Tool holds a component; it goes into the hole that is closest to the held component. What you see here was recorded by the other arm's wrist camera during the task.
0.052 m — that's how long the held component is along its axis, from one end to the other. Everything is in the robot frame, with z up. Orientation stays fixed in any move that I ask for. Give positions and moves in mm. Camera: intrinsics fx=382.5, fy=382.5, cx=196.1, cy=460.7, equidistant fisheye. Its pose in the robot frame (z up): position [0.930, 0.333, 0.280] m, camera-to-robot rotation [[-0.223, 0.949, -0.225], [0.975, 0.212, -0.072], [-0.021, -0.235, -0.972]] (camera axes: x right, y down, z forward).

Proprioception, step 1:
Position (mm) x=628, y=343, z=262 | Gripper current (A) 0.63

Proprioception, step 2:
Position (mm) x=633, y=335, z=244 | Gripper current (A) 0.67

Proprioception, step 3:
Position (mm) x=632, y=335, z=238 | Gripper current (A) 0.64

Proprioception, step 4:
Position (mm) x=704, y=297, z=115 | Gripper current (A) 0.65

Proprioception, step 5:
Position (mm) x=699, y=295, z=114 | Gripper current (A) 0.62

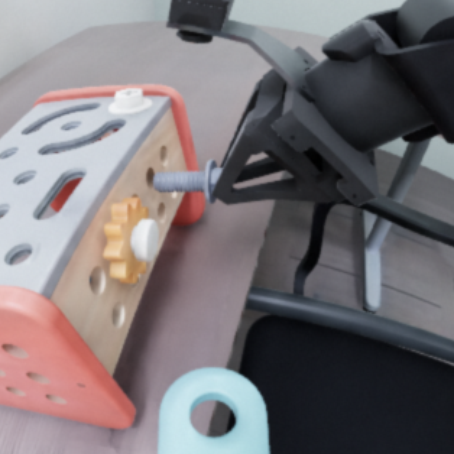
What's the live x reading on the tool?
699

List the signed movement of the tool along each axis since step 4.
x=-5, y=-2, z=-1
